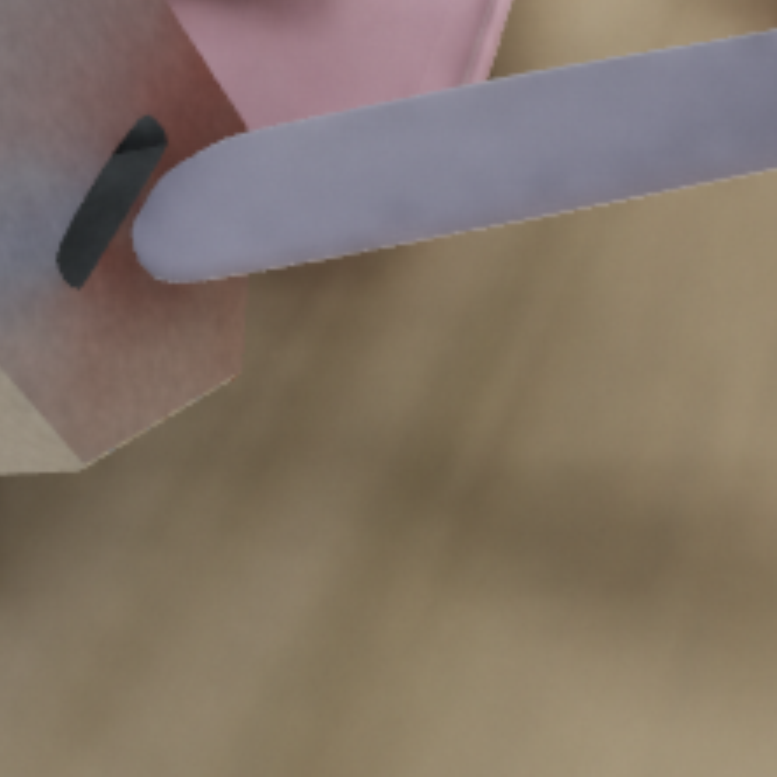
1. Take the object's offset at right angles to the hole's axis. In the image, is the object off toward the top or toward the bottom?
Bottom
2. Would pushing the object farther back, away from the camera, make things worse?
Yes
